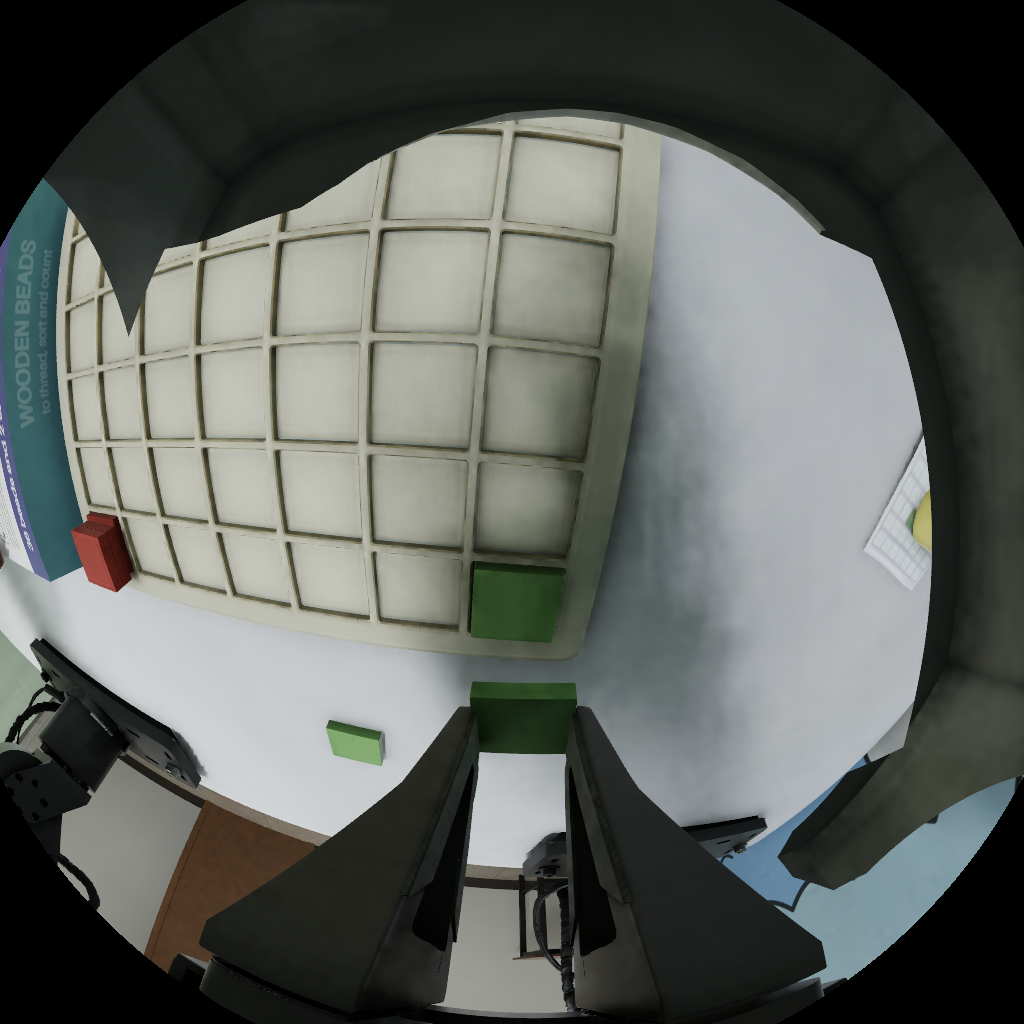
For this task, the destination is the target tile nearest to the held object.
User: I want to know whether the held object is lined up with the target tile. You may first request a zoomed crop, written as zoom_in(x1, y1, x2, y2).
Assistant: zoom_in(390, 500, 660, 770)
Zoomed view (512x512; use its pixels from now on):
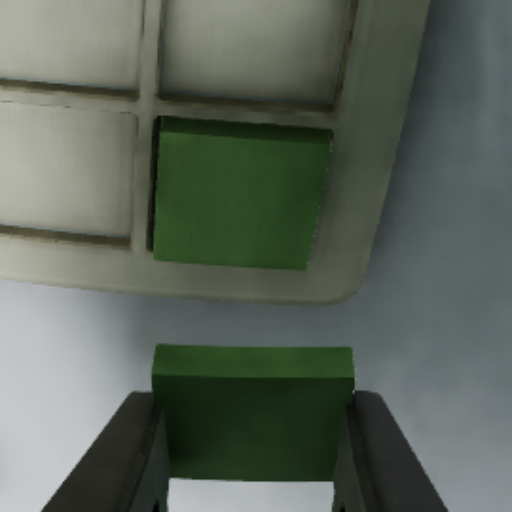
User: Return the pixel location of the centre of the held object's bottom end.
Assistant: (253, 404)
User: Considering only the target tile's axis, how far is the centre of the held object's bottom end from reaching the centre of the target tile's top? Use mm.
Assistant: 26.6 mm
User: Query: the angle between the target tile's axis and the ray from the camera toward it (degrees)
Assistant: 37.7
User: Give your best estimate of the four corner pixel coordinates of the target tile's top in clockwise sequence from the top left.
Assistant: (159, 130), (333, 143), (307, 272), (151, 261)
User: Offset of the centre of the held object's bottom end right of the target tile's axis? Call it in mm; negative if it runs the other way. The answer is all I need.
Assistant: 1.3
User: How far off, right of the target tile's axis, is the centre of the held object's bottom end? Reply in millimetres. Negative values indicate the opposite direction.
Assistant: 1.3
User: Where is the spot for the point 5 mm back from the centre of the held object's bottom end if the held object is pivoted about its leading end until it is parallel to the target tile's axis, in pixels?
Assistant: (254, 433)
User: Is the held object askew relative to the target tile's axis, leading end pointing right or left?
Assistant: Right
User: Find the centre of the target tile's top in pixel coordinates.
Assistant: (238, 207)
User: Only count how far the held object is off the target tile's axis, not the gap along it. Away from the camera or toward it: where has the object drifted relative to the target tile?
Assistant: Away from it
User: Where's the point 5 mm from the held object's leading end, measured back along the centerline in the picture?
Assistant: (252, 433)
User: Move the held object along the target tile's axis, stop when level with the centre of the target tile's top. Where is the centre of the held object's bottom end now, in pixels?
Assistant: (248, 276)
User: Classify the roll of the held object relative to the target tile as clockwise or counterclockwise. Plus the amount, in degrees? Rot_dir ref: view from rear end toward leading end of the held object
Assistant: 6.4° counterclockwise
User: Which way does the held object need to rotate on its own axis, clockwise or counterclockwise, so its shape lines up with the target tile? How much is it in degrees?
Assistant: 6.4° clockwise
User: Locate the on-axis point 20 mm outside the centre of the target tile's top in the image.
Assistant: (240, 298)
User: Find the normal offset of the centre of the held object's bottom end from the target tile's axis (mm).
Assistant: 14.6
